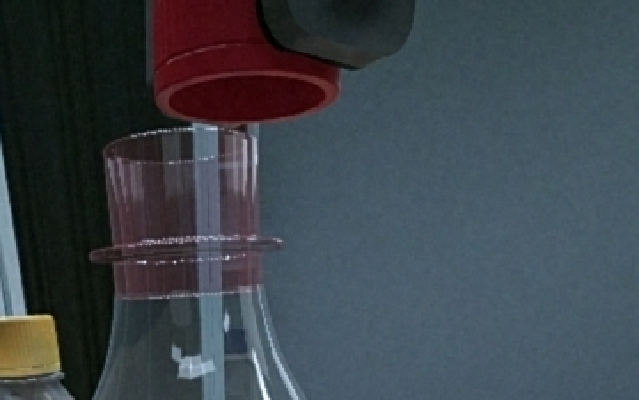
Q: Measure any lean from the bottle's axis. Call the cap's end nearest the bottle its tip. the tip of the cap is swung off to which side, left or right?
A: left

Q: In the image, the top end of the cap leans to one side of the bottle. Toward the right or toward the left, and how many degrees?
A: Toward the right, 1.7°

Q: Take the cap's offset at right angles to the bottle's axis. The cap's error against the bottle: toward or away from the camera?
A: Away

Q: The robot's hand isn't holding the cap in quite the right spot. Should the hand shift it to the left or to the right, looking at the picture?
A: It should shift it to the left.
